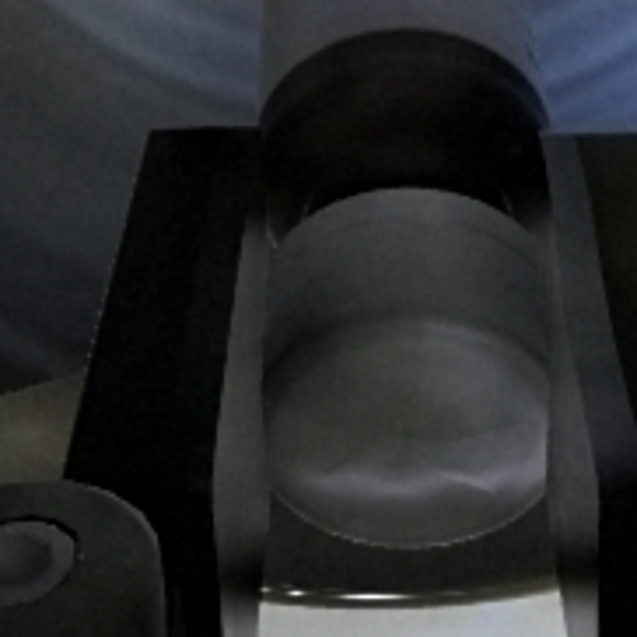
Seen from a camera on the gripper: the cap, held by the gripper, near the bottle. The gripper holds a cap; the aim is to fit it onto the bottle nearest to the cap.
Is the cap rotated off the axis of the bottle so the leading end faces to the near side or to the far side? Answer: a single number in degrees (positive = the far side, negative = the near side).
3

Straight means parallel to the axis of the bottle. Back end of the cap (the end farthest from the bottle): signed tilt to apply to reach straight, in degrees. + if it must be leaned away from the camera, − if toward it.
3°

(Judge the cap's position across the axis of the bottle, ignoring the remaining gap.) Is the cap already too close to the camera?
Yes

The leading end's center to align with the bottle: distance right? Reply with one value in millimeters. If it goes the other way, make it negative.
0

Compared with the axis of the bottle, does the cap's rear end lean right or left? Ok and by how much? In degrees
1 deg left

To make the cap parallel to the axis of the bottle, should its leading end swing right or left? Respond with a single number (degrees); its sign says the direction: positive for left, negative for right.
1
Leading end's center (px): [407, 305]
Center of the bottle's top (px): [409, 268]
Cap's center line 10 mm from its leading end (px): [409, 405]
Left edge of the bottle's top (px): [300, 274]
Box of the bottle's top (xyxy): [301, 185, 515, 345]
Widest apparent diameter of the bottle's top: 215 px
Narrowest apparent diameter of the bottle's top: 160 px
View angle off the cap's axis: 41 deg
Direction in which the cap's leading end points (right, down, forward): [0.00, -0.56, 0.83]
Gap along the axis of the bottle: 6 mm
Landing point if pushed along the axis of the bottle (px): [405, 253]
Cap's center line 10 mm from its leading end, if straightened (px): [412, 410]
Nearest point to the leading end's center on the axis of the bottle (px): [411, 321]
